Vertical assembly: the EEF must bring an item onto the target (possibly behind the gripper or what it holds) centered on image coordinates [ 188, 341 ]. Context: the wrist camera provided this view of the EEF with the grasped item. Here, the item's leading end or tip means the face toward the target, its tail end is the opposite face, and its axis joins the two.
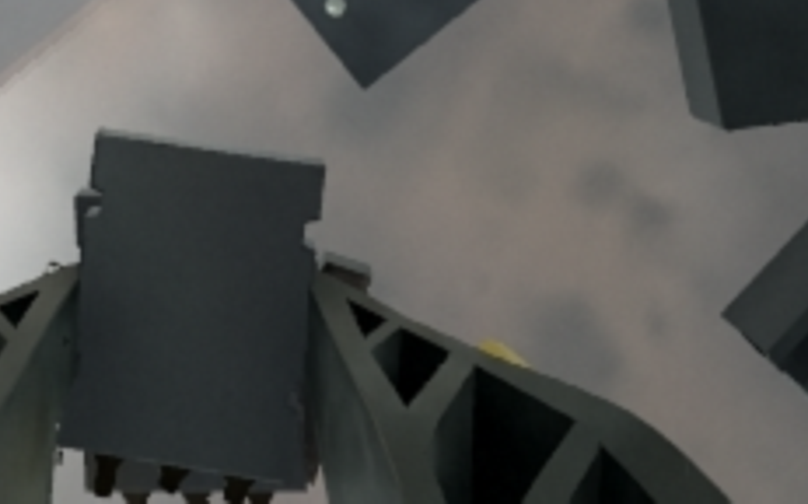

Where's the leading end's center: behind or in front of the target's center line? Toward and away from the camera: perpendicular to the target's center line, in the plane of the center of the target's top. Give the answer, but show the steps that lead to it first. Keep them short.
Leading end at (193, 291), target at (188, 341)
Gap along the axis ≈ 3.2 mm
Pushed straight on, it lands at (195, 282)
Its miss has a component of 58.9 px toward the viewer
Scale that way ≈ 11.58 px/mm
Offset = 58.9 / 11.58 = 5.1 mm
So: In front

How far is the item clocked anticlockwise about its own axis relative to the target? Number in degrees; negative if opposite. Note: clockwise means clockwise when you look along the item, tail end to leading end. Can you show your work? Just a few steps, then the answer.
Across its leading end, its midline runs from (82, 274) to (306, 309)
Matched to the target, that would run from (81, 294) to (306, 289)
So it's rolled about 10° clockwise
So: -10

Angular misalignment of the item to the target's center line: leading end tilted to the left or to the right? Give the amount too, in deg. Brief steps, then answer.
Leading end at (193, 291)
10 mm back along its center line: (188, 323)
If it were straight, that would be at (185, 325)
The difference has a component of 3.4 px to the right
At about 12.8 px/mm, that's 3.4 / 12.8 = 0.3 mm
Its tail end leans asin(0.3 / 10) = 2° that way, so its leading end points to the left
So: Left, 2°

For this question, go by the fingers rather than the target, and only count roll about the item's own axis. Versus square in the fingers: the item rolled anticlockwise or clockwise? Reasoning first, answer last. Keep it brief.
Across its leading end, its midline runs from (82, 274) to (306, 309)
Square in the fingers, that would run from (81, 289) to (306, 294)
So it's rolled about 7° clockwise
So: Clockwise

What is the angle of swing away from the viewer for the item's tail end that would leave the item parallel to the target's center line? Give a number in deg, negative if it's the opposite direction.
1

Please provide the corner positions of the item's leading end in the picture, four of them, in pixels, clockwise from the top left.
(101, 126), (322, 158), (289, 464), (62, 426)

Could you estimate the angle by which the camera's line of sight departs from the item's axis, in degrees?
14°

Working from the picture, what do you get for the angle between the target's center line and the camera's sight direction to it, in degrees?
17°
